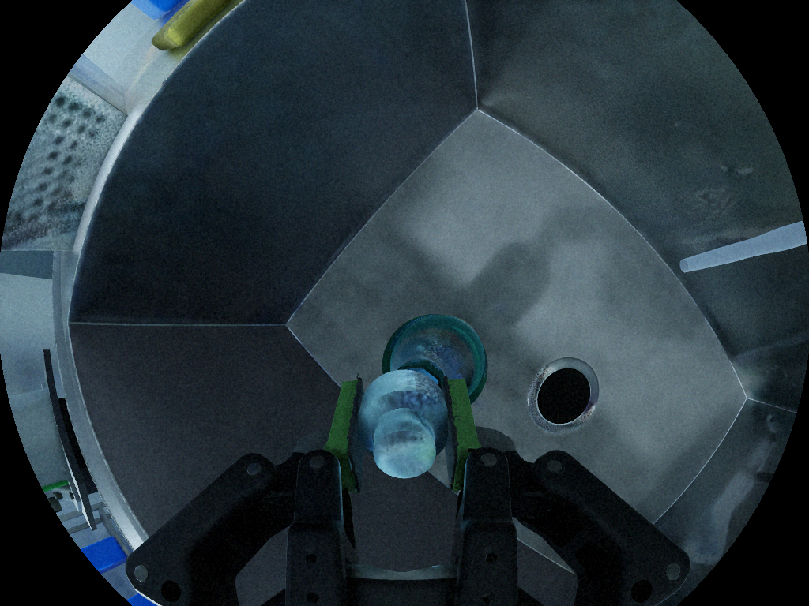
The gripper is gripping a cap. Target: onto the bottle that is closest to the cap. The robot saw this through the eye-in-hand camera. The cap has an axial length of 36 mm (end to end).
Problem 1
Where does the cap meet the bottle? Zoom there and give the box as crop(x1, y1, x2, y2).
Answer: crop(330, 300, 510, 480)
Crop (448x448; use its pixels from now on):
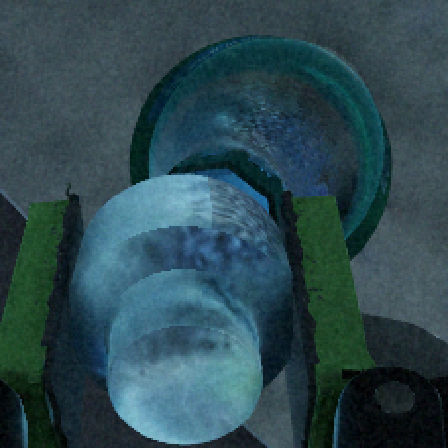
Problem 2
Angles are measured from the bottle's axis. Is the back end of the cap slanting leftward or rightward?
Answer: It slants rightward.
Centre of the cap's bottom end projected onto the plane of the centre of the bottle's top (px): (211, 232)
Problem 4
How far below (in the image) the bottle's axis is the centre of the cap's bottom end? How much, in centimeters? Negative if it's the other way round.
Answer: 0.05
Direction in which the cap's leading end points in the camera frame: [-0.01, -0.08, 1.00]
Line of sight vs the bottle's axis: 18°
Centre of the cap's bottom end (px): (182, 268)
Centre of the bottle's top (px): (210, 229)
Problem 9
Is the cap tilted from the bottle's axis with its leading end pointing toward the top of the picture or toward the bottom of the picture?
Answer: Up
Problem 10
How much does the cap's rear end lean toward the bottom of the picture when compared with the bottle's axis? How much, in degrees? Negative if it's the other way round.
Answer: 8
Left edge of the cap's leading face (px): (79, 269)
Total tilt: 16°
